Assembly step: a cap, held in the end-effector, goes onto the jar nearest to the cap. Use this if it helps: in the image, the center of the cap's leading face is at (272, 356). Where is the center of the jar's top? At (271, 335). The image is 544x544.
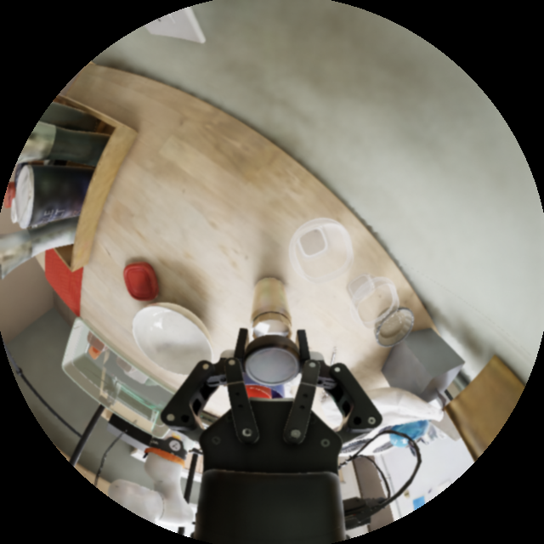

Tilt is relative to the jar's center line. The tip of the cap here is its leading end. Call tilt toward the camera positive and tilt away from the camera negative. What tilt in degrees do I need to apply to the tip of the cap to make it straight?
+8°

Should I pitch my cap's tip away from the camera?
No.

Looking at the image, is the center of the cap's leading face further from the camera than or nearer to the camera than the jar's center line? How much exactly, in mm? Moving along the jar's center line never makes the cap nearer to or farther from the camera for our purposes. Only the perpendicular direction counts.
nearer, 3 mm

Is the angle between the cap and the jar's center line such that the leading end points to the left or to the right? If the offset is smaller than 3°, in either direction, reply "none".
none

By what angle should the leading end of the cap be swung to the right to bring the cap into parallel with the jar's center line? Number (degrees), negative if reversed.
1

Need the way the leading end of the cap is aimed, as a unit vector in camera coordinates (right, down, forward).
[-0.03, -0.21, 0.98]

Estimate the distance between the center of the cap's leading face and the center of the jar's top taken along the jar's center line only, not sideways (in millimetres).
34 mm

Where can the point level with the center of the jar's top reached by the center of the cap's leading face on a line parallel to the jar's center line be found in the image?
(271, 333)
